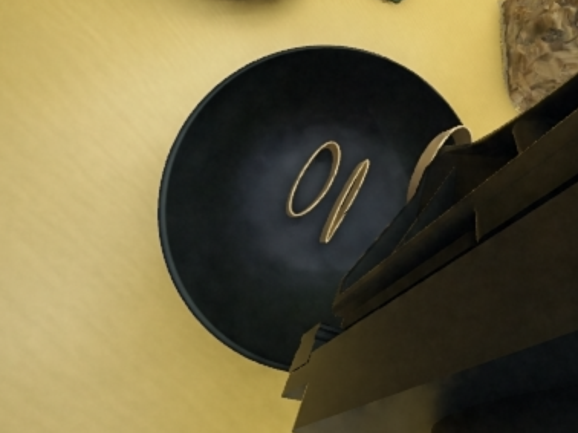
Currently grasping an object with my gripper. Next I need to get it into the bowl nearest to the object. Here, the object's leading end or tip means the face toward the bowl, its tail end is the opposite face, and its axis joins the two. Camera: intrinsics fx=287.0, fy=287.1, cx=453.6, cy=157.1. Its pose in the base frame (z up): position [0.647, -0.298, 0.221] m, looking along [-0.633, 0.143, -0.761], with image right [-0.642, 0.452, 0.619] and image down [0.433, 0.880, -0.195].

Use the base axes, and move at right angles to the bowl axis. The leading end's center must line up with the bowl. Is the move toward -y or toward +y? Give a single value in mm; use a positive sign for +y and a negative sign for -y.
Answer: -4
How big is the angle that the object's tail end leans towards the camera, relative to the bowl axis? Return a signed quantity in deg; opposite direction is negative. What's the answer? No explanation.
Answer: 6
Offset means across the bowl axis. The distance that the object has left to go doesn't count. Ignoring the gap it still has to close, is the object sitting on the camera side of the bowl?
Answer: No
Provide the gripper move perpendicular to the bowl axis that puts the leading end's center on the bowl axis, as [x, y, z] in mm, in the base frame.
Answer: [19.0, -4.3, 0.0]
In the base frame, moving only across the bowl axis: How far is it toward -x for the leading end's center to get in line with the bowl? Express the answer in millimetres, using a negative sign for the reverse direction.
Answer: -19
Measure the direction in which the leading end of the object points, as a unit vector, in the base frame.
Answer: [-0.10, 0.00, -0.99]
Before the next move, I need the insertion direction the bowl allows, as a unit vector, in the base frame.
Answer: [0.00, 0.00, -1.00]
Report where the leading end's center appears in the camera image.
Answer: [433, 174]
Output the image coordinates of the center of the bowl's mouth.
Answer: [375, 191]
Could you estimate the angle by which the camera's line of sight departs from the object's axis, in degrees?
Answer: 30
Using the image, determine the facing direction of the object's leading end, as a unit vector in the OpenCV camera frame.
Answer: [-0.55, 0.15, 0.82]
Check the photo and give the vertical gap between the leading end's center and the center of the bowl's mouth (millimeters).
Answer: 30
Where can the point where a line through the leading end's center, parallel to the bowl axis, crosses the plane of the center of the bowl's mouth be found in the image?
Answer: [405, 181]
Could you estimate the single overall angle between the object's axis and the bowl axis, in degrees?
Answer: 6
